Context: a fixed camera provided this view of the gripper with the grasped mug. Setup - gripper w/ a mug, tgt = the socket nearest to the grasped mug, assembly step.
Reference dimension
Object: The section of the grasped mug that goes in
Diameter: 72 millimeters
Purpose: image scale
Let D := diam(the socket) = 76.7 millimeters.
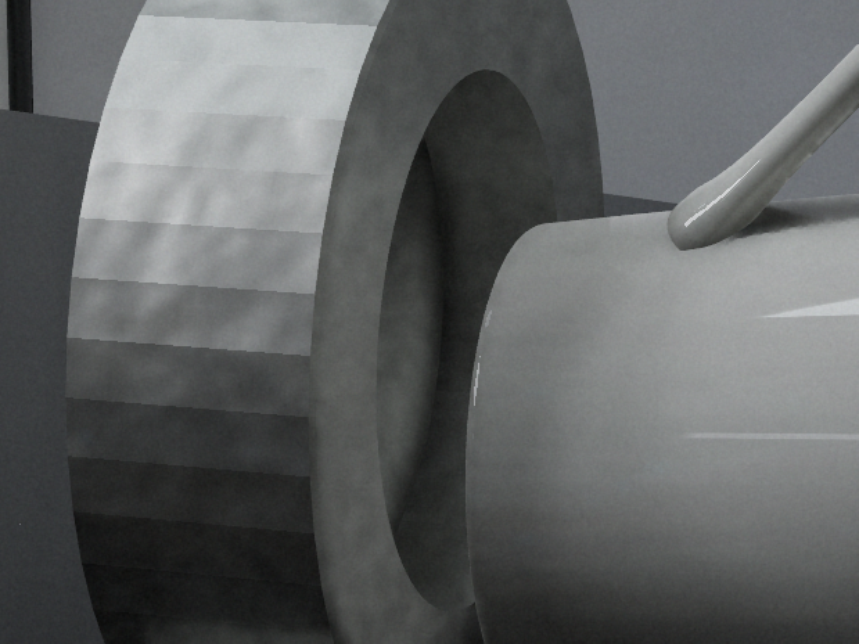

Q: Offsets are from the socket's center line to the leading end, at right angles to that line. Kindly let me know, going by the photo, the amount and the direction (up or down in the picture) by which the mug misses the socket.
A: Down, 17.5 mm
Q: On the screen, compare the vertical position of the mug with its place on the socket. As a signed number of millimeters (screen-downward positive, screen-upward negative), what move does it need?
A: -17.5 mm
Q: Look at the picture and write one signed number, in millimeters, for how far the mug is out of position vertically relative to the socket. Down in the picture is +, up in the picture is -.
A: +17.5 mm
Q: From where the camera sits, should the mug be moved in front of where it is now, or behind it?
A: behind
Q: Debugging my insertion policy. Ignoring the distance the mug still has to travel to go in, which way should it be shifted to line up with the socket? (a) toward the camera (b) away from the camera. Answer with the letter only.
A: b
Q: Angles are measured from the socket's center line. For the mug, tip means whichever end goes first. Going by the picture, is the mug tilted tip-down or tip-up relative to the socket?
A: tip-down
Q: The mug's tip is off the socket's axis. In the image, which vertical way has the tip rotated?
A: Down
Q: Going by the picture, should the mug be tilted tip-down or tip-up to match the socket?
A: tip-up
